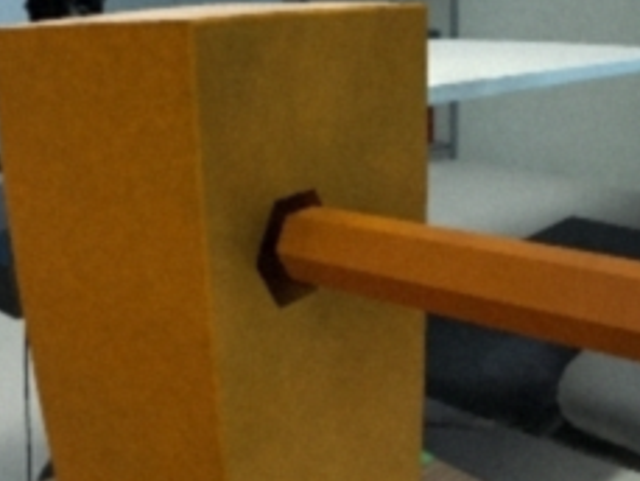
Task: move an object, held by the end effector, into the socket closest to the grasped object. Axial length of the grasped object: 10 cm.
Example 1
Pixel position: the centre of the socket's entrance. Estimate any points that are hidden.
(296, 248)

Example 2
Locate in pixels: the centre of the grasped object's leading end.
(296, 241)

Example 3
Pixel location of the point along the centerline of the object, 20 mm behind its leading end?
(473, 274)

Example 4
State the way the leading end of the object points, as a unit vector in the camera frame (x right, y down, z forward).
[-0.75, -0.15, 0.64]

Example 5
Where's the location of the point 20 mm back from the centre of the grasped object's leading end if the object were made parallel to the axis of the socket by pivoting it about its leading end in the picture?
(476, 284)

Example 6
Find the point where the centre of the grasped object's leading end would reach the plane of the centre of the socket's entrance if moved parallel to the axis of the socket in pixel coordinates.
(270, 235)

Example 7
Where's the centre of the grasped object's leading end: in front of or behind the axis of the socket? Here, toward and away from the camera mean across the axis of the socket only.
in front

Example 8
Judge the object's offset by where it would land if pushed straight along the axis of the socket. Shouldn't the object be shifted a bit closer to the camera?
No

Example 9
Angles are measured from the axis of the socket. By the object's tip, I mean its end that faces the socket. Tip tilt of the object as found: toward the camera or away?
As found, the tip is tilted 2.5° away from the camera.

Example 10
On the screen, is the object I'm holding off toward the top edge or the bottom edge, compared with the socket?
top

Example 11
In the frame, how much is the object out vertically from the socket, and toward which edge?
0.7 mm, toward the top edge

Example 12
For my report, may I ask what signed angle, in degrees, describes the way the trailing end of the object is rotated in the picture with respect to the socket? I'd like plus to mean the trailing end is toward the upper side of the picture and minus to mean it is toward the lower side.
+2.2°

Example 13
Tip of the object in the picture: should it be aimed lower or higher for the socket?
higher
